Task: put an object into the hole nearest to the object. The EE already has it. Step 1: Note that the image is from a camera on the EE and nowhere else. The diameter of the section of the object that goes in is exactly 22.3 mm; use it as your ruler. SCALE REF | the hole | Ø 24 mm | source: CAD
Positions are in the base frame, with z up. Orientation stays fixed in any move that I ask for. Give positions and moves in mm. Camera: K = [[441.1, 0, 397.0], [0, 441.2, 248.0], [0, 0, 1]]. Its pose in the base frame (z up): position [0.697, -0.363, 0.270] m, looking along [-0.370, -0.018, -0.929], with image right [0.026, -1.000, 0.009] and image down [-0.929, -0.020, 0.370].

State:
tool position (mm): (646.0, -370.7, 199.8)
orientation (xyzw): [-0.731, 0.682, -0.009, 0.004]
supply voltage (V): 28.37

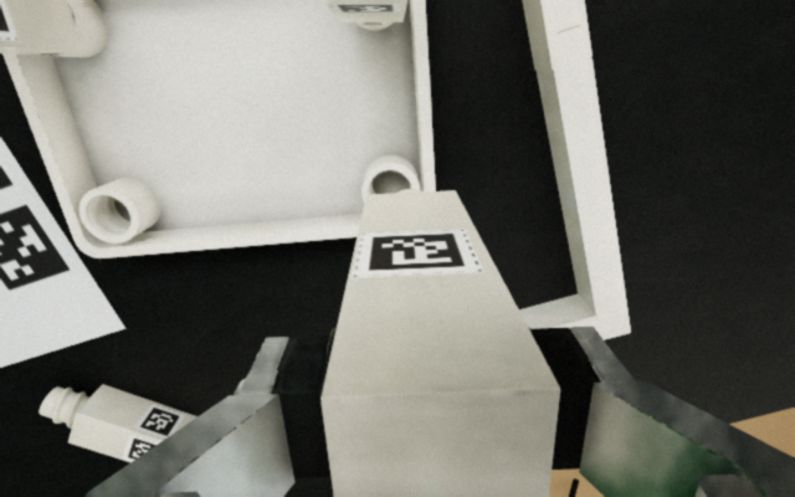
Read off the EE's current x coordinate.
646.0 mm
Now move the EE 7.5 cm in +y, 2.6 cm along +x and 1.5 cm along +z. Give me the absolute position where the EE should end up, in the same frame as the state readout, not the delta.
(672.0, -295.7, 214.8)
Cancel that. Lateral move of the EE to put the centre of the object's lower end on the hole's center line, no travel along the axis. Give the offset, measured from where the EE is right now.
(-9.6, 8.2, 0.0)
